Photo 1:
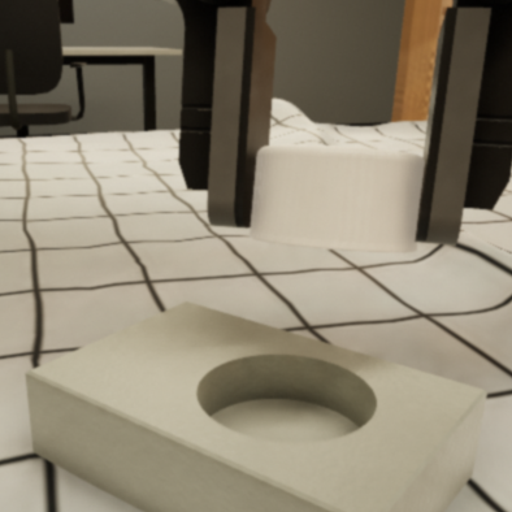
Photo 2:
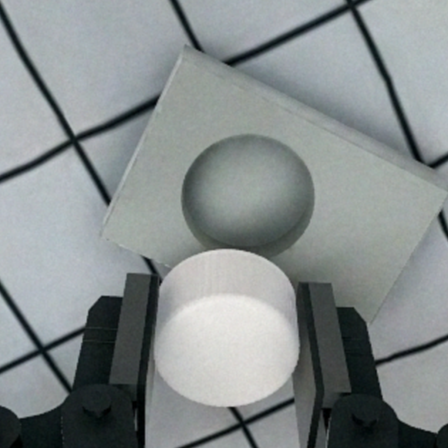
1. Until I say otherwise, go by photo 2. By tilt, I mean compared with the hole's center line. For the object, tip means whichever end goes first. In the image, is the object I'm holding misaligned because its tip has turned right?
Yes
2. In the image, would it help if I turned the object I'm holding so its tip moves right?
No
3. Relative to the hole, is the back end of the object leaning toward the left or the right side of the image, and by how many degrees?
Toward the left side, 2 degrees
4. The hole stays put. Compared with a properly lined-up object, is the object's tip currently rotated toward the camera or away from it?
The tip is rotated 12° toward the camera.
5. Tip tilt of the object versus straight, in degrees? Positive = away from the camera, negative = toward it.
-12°
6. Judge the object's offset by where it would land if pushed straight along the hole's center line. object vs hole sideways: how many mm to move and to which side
7.2 mm, right
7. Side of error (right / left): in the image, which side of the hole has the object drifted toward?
Left
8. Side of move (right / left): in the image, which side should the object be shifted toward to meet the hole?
Right
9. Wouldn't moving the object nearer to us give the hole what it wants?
Yes
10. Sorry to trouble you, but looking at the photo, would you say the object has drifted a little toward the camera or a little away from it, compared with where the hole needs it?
away
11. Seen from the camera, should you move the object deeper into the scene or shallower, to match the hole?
Shallower
